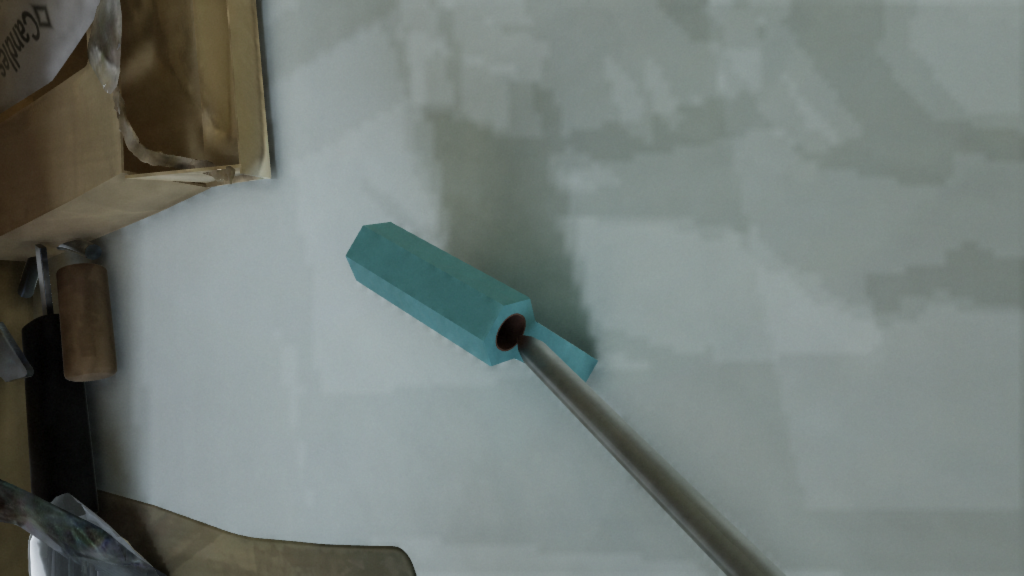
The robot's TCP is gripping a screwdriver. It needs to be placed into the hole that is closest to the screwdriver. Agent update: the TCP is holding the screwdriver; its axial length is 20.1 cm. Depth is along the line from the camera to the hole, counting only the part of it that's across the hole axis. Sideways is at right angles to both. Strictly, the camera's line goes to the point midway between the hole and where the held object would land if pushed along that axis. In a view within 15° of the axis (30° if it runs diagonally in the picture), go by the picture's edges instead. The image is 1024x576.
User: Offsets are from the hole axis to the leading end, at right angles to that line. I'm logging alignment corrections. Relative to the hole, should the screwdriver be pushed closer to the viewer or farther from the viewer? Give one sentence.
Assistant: It should be pushed closer to the viewer.
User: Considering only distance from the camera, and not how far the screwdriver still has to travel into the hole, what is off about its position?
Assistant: It is too far from the camera
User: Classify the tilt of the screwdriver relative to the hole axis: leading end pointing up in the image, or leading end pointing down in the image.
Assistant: up
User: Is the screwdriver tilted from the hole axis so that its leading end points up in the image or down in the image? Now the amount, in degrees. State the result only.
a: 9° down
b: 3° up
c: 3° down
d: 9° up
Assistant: d
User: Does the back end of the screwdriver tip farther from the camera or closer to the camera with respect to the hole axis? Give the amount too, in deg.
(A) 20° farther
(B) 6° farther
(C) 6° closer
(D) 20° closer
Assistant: D
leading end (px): (519, 338)
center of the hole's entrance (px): (510, 332)
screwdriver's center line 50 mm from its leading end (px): (641, 463)
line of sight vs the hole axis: 56°
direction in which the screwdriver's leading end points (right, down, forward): [-0.42, -0.39, 0.82]
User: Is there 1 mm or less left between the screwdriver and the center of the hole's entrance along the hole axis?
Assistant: yes
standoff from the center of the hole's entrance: 0 mm
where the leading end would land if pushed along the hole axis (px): (518, 337)
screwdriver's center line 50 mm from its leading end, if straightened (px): (710, 450)
